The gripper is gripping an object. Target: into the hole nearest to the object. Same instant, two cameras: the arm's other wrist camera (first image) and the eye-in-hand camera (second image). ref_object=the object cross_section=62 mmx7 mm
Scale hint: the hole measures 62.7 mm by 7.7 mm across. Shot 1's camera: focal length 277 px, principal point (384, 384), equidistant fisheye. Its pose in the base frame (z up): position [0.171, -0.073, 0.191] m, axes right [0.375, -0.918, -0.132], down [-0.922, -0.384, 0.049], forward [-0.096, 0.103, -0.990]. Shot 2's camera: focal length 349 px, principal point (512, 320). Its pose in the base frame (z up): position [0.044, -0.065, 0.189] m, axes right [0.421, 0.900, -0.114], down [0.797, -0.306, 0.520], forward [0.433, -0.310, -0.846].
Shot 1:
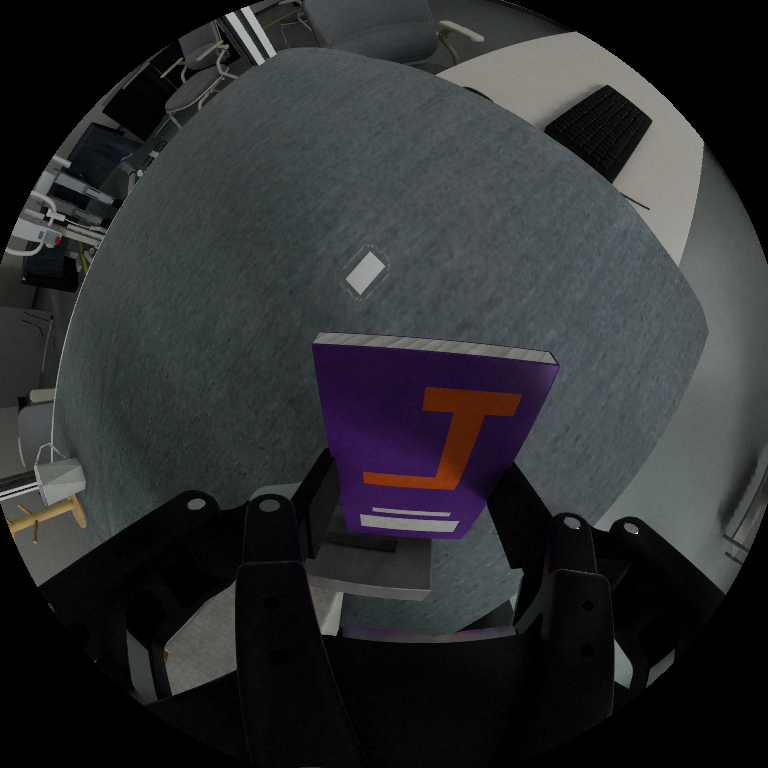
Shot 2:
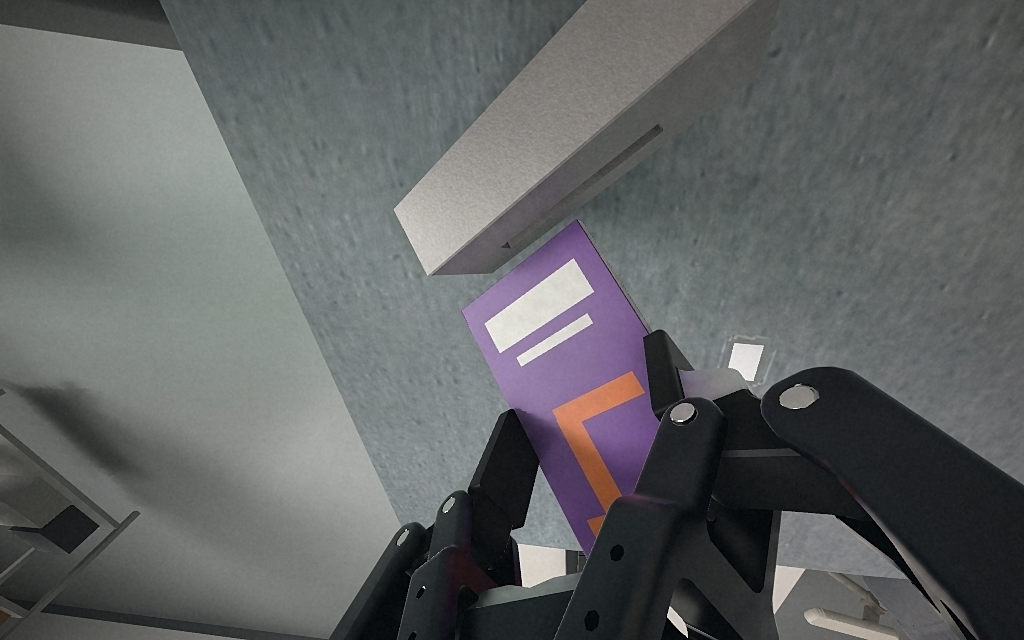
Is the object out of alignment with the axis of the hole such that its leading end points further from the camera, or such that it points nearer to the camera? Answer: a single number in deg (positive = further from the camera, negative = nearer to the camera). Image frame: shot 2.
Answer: 5
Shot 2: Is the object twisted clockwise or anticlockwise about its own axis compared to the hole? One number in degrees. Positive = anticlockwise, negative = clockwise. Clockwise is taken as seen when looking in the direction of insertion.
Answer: 0
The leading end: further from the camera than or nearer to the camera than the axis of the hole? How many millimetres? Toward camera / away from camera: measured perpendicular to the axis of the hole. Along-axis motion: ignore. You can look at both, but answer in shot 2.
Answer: Further, 17.1 mm
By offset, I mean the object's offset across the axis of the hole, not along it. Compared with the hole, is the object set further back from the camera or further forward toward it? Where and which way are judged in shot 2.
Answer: Further back
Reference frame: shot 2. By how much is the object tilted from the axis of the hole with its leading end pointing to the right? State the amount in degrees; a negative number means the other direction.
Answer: -1
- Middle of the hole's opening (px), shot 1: (340, 539)
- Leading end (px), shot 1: (406, 531)
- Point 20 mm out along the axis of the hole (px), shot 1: (337, 523)
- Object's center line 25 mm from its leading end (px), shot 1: (410, 512)
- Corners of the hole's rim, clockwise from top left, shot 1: (288, 522), (397, 540), (396, 553), (284, 533)
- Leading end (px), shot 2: (516, 270)
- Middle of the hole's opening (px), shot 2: (573, 195)
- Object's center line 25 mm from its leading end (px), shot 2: (547, 324)
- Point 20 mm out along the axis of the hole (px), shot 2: (603, 245)
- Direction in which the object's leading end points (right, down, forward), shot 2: [-0.47, -0.86, 0.21]
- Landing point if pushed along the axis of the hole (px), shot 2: (507, 253)
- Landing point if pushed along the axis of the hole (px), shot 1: (404, 537)
